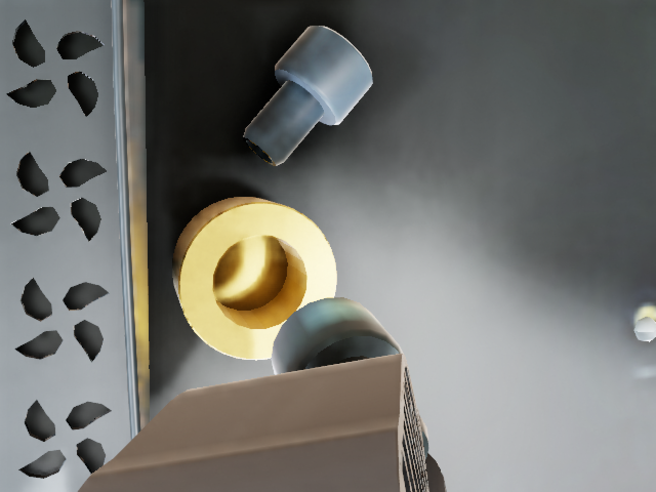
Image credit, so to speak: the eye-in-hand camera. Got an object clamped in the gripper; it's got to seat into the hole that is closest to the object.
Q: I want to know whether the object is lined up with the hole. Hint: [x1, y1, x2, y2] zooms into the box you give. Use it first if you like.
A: [140, 130, 420, 410]
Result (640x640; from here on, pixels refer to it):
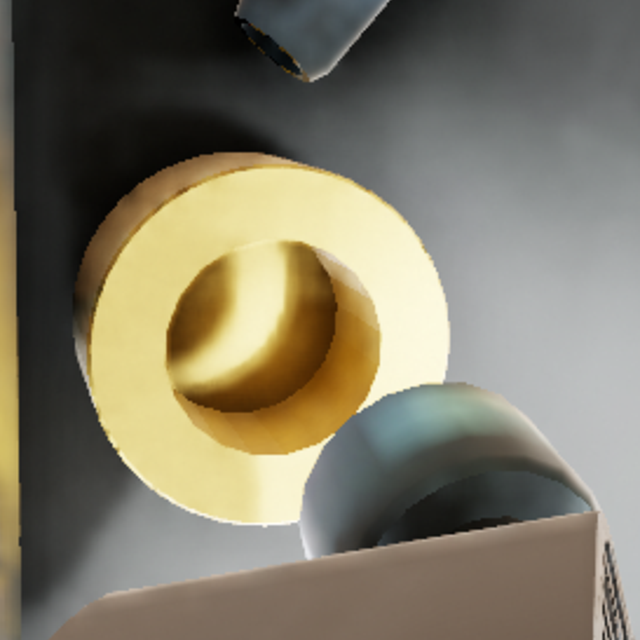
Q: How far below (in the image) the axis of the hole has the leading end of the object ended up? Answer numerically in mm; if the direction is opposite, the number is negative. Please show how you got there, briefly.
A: Leading end at (423, 495), hole at (275, 348)
Gap along the axis ≈ 30.4 mm
Pushed straight in, it lands at (331, 409)
Its miss has a component of 64.6 px down in the image
Scale that way ≈ 10.09 px/mm
Offset = 64.6 / 10.09 = 6.4 mm
So: 6.4
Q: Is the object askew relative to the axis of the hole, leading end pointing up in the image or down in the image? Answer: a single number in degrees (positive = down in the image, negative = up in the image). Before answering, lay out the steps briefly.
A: Leading end at (423, 495)
10 mm back along its center line: (465, 561)
If it were straight, that would be at (464, 534)
The difference has a component of 28.4 px down in the image
At about 13.42 px/mm, that's 28.4 / 13.42 = 2.1 mm
Its tail end leans asin(2.1 / 10) = 12° that way, so its leading end points up in the image
So: -12
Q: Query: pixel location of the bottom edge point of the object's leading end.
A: (414, 608)
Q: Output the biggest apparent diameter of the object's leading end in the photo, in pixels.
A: 259
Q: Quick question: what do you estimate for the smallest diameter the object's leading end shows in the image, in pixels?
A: 214
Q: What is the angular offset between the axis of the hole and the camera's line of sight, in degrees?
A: 16
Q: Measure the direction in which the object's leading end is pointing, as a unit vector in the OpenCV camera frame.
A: [-0.31, -0.33, 0.89]
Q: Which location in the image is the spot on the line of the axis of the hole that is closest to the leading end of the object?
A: (354, 420)
